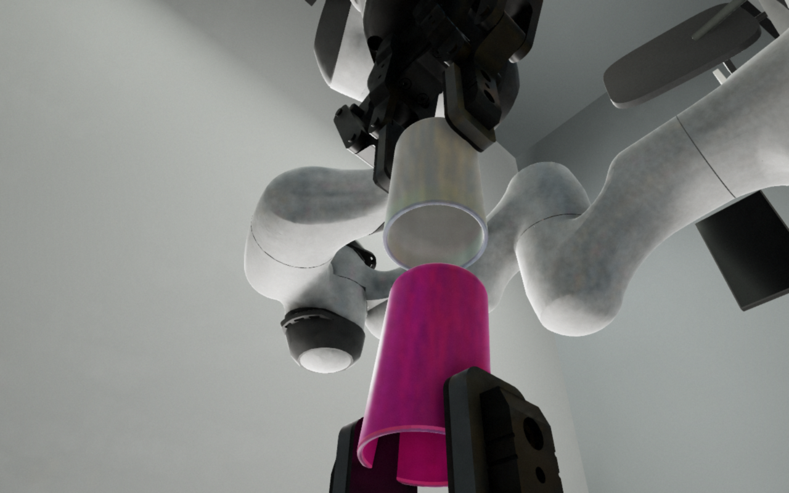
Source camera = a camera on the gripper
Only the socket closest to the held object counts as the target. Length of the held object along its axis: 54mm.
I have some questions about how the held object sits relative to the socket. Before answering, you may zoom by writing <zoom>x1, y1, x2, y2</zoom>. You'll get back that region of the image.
<zoom>220, 43, 670, 493</zoom>
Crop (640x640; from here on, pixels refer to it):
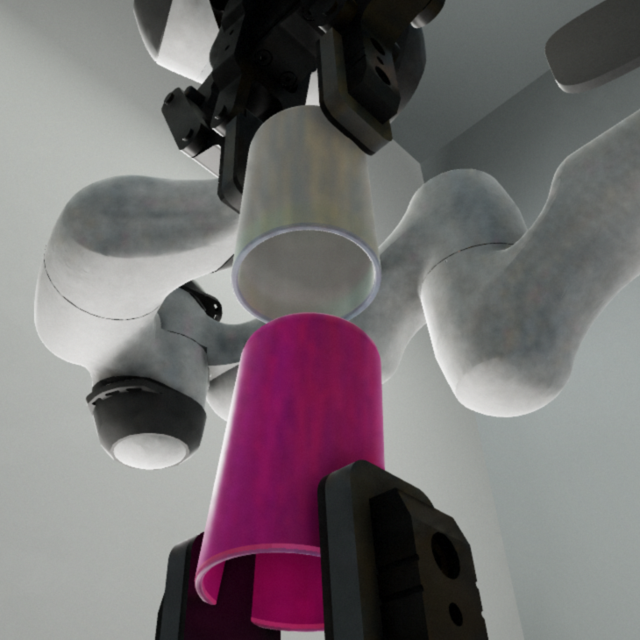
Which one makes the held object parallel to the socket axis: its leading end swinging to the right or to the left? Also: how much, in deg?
left, 3 degrees
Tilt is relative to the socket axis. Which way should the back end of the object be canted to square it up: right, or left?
It should be canted right.
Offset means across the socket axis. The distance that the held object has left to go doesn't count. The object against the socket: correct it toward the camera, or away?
away
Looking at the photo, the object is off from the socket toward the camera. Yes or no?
Yes
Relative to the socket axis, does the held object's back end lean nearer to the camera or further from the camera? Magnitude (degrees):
nearer, 2 degrees
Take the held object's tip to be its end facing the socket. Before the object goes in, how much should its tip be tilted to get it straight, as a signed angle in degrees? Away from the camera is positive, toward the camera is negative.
-2°
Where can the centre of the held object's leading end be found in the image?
(311, 350)
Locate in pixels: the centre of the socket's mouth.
(305, 282)
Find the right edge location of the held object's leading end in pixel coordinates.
(374, 351)
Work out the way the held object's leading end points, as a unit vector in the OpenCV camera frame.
[0.08, -0.70, 0.71]
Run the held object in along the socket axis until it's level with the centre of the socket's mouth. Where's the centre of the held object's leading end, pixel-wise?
(308, 277)
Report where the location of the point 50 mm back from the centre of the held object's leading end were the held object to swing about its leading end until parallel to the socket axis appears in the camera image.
(321, 580)
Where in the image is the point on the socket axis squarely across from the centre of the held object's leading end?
(308, 355)
